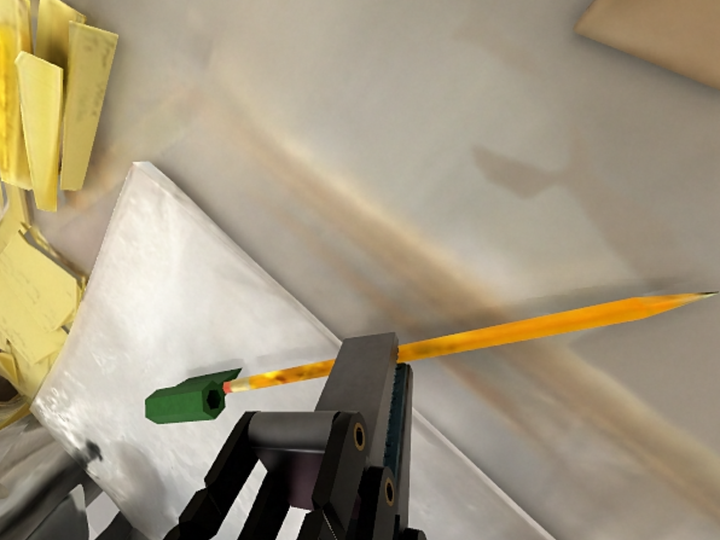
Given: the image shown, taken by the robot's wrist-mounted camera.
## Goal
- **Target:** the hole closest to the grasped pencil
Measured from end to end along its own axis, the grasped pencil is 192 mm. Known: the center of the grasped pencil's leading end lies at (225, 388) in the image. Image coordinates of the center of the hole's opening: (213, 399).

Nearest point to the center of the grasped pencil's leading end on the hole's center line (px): (226, 397)
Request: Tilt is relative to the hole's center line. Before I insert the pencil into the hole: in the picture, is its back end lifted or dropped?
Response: Lifted
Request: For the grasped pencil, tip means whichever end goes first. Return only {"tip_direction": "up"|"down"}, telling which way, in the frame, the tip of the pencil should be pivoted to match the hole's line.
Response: {"tip_direction": "up"}
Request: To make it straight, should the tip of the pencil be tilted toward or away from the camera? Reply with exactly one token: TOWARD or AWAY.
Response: AWAY
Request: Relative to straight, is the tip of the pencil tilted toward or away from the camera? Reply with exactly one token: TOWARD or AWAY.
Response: TOWARD
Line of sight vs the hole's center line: 45°
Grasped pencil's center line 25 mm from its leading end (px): (262, 380)
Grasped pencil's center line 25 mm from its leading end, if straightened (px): (259, 382)
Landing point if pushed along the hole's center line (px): (213, 389)
